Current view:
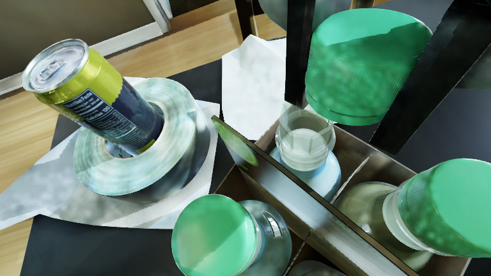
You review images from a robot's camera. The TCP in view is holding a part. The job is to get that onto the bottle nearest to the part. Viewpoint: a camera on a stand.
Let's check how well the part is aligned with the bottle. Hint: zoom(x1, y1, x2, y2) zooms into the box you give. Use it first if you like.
zoom(260, 0, 460, 200)
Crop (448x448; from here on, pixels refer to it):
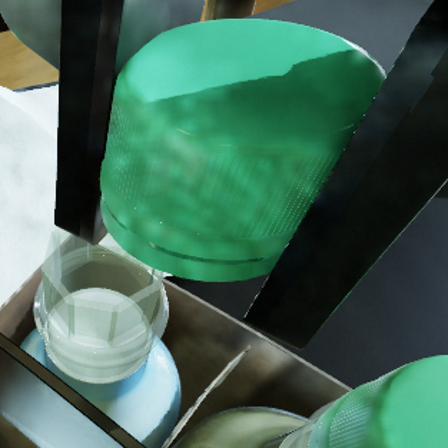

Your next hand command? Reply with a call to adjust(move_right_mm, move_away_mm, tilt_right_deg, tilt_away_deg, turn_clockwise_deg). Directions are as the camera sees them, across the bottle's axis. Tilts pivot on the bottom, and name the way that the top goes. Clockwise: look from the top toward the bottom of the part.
adjust(-11.6, 0.4, -1, -10, 0)

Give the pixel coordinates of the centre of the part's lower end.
(198, 209)

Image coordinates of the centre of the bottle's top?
(103, 258)

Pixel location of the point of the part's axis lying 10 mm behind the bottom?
(222, 142)

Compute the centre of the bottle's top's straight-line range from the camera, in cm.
8.4 cm

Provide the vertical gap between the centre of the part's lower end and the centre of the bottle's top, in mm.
16.0 mm

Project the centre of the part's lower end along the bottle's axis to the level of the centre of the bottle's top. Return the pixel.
(176, 272)

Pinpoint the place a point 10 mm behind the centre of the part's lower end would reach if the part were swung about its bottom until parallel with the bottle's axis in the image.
(218, 153)
